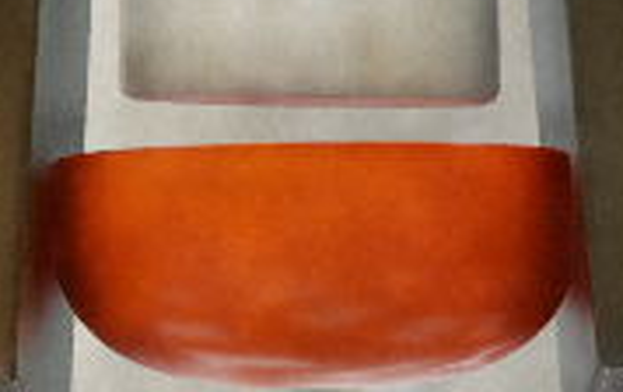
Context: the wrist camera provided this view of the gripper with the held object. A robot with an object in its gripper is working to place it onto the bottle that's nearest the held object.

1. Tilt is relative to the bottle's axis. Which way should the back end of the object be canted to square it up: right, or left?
It should be canted left.
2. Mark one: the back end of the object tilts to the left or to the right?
right
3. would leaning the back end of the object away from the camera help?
yes
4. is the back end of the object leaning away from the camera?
no
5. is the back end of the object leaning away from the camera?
no
